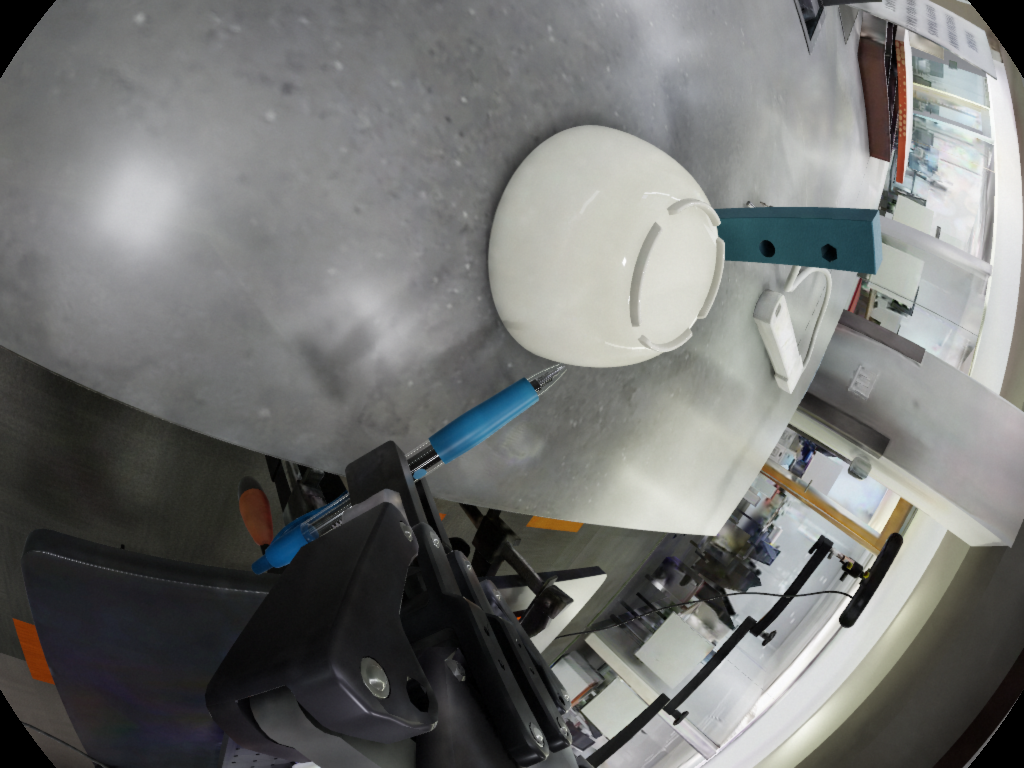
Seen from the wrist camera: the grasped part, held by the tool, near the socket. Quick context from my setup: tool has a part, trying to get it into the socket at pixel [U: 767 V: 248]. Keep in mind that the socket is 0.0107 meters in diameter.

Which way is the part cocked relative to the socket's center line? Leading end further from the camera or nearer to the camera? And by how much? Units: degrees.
9° nearer

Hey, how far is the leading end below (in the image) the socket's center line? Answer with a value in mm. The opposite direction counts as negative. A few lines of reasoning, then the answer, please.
Leading end at [563, 366], socket at [767, 248]
Gap along the axis ≈ 153.0 mm
Pushed straight in, it lands at [754, 227]
Its miss has a component of 24.3 px toward the top of the picture
Scale that way ≈ 1.75 px/mm
Offset = 24.3 / 1.75 = 13.9 mm
=> -13.9
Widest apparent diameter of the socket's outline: 19 px
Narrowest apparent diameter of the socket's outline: 14 px
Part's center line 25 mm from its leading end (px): [506, 405]
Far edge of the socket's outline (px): [761, 253]
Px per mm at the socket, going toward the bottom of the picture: 1.7
